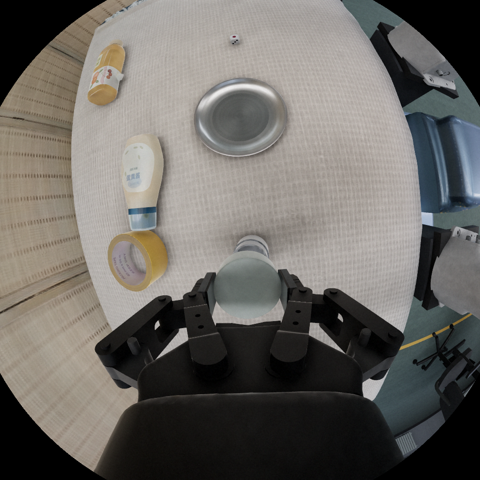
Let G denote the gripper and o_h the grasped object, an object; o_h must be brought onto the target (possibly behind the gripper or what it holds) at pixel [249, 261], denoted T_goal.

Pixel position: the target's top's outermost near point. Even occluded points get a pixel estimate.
(253, 244)
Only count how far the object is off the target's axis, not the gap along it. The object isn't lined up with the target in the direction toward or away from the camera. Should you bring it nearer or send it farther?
Farther
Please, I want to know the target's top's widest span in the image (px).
36 px
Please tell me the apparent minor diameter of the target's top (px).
34 px
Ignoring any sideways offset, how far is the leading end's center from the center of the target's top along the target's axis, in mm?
Unclear at this size: about 57 to 81 mm. A closer look would help.
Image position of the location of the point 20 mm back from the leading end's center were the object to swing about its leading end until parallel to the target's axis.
(244, 290)
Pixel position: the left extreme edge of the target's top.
(231, 257)
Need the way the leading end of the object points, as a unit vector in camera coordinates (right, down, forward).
[0.03, -0.19, 0.98]
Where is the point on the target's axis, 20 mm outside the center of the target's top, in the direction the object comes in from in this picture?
(248, 267)
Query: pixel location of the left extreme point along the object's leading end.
(217, 273)
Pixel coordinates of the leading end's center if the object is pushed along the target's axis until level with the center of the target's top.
(252, 255)
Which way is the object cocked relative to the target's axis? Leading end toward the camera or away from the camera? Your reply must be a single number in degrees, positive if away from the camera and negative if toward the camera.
1.8
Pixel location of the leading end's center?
(247, 279)
